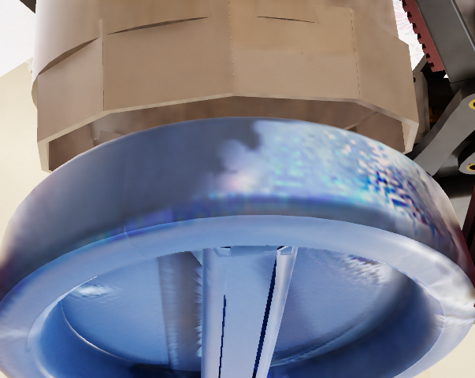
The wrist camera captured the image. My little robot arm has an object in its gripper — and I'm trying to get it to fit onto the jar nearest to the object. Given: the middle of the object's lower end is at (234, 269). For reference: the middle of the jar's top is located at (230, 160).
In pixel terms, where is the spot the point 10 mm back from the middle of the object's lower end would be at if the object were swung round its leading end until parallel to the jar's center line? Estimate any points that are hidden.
(237, 320)
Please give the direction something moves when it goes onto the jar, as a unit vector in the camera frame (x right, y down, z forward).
[-0.07, -0.98, 0.20]
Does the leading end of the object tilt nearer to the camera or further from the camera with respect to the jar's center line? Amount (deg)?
27° further
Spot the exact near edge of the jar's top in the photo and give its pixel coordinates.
(226, 93)
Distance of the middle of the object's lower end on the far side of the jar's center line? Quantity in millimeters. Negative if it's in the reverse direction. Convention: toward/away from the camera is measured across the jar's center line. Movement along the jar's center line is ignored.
-0.7
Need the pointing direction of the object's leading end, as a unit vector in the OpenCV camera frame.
[-0.08, -0.78, 0.62]
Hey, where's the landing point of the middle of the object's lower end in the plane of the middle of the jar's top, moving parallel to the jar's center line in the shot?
(228, 159)
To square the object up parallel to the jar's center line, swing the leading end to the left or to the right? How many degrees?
0°
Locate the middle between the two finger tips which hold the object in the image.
(220, 191)
